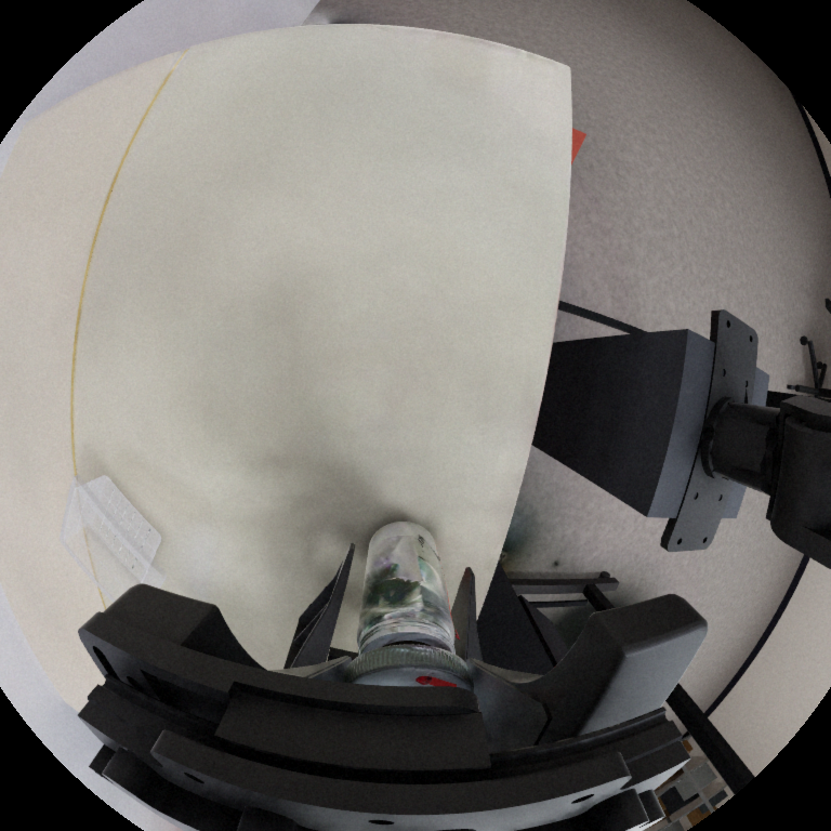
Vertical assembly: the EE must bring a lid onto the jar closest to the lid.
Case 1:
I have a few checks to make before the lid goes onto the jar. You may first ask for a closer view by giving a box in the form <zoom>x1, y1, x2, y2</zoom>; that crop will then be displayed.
<zoom>320, 530, 490, 700</zoom>
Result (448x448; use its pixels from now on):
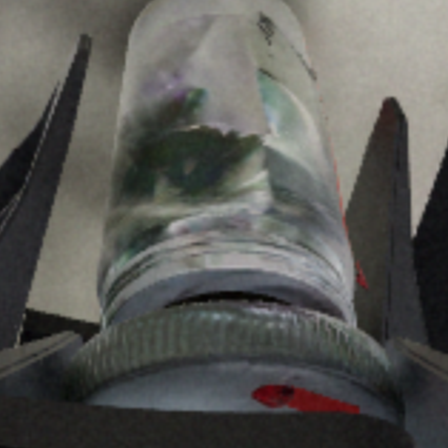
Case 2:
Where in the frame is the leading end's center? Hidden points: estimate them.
[229, 399]
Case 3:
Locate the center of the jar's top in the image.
[228, 350]
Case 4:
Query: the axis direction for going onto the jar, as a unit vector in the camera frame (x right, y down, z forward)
[-0.05, -0.14, 0.99]
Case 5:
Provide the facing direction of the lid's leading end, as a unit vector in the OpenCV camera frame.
[-0.05, -0.18, 0.98]
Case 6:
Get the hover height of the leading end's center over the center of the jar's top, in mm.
19
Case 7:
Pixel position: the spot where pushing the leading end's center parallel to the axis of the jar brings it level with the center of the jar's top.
[225, 317]
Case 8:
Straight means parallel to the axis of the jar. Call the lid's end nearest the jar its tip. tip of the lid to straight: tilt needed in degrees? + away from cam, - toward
+1.8°
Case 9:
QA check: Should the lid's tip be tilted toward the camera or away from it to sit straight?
The tip should be tilted 1.8° away from the camera.
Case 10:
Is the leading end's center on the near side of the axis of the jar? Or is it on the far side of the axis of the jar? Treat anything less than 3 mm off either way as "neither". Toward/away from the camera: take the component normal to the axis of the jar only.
near side
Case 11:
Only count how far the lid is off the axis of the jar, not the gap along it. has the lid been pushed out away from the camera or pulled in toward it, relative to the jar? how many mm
pulled in toward the camera, 10 mm
